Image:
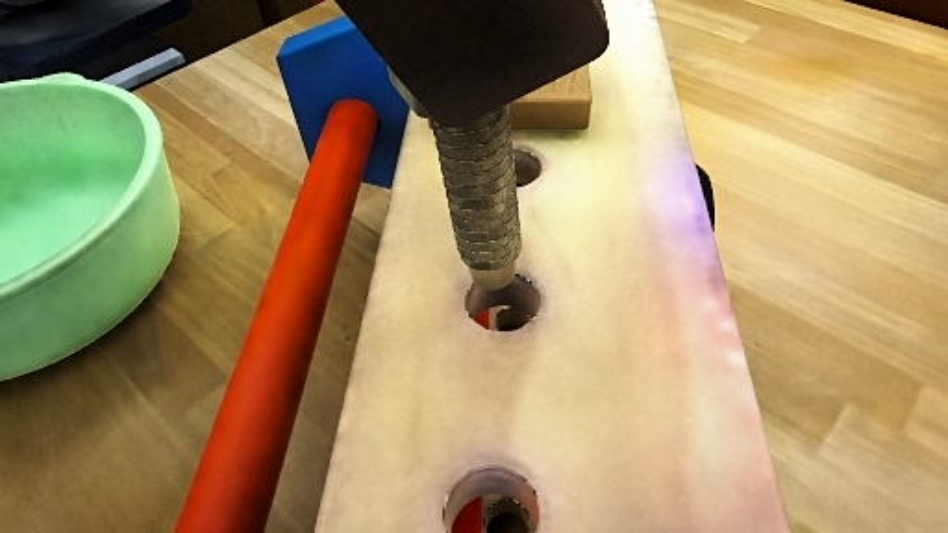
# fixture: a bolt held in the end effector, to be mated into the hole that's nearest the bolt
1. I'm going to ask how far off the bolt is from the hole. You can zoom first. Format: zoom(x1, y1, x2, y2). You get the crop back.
zoom(310, 60, 640, 390)
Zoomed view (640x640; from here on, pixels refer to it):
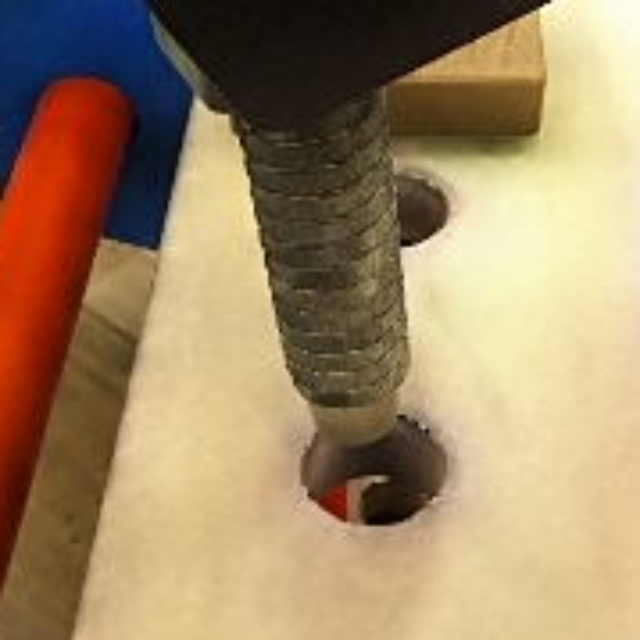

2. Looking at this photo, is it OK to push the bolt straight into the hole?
No. Swing the bolt's top 4° right, pivoting on its leading end. Shift the bolt 1.5 mm right. Then slide it straight in.

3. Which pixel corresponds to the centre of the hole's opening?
(373, 466)

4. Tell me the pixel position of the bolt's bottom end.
(356, 415)

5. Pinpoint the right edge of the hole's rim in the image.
(445, 463)

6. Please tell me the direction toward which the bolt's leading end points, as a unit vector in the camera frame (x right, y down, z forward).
[0.12, 0.65, 0.75]

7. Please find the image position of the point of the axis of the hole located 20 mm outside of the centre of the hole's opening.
(370, 322)

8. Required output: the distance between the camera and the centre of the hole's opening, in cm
12.3 cm

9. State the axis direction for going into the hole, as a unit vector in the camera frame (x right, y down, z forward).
[0.05, 0.67, 0.74]

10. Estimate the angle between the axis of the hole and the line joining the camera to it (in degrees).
39

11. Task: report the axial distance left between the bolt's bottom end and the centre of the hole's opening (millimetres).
7.5

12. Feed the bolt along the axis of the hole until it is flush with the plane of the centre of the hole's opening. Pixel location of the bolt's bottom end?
(358, 464)
